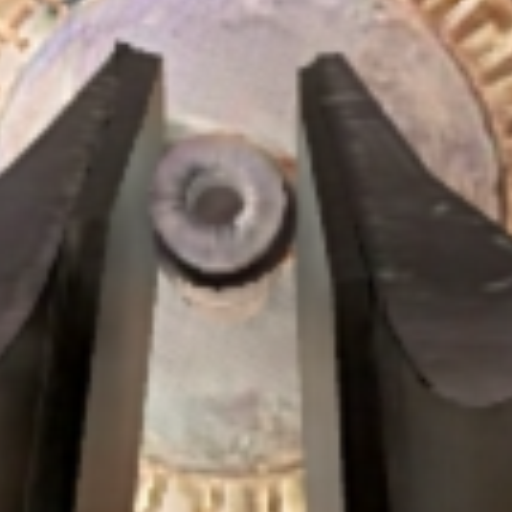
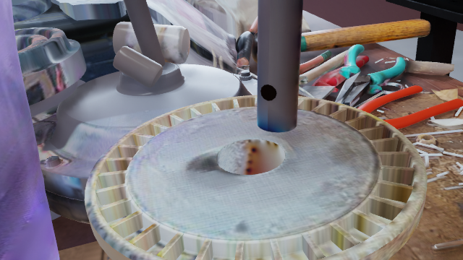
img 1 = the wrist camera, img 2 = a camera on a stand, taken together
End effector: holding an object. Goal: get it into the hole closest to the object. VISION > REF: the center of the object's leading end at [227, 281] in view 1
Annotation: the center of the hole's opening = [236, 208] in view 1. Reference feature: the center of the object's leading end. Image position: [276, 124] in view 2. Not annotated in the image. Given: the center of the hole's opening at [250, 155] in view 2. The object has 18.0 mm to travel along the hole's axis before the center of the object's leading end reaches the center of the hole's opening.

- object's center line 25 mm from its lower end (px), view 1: [225, 271]
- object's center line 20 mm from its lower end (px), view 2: [278, 69]
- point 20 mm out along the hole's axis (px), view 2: [247, 109]
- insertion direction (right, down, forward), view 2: [0.09, 0.89, 0.45]
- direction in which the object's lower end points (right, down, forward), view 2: [0.02, 0.91, 0.41]
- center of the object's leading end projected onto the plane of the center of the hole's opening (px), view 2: [278, 168]
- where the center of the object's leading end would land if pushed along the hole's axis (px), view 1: [236, 289]
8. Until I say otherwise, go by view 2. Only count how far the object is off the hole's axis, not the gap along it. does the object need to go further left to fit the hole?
yes
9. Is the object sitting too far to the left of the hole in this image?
No
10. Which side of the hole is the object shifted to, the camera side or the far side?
The camera side, 10.2 mm.
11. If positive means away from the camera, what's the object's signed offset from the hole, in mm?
-10.2 mm
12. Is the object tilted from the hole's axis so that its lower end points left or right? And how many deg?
left, 4 deg
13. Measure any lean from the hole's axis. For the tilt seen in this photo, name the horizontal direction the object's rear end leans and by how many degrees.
Right, 4°
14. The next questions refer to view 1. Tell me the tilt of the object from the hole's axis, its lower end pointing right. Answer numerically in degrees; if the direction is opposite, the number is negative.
-5
